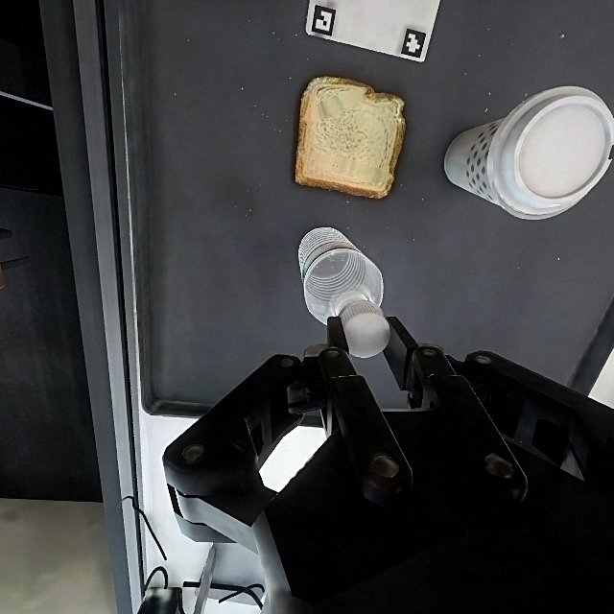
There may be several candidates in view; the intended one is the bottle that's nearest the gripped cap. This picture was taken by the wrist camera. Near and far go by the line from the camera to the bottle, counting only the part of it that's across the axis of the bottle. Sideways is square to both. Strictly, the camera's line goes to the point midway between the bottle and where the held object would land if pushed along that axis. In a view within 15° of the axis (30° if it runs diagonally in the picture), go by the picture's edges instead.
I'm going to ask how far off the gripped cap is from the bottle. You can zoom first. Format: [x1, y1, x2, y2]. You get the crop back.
[300, 260, 400, 360]
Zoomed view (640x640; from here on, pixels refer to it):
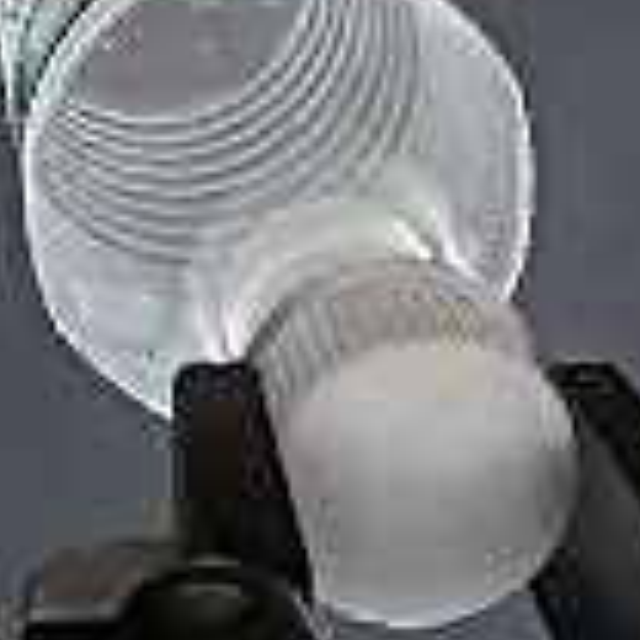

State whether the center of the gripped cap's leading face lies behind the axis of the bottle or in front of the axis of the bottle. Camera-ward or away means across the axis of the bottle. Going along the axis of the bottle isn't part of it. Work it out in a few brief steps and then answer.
Leading end at [383, 405], bottle at [353, 349]
Gap along the axis ≈ 21.7 mm
Pushed straight on, it lands at [337, 310]
Its miss has a component of 43.0 px toward the viewer
Scale that way ≈ 9.45 px/mm
Offset = 43.0 / 9.45 = 4.6 mm
=> in front
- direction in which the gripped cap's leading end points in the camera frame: [-0.03, -0.36, 0.93]
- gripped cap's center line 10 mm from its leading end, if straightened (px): [409, 456]
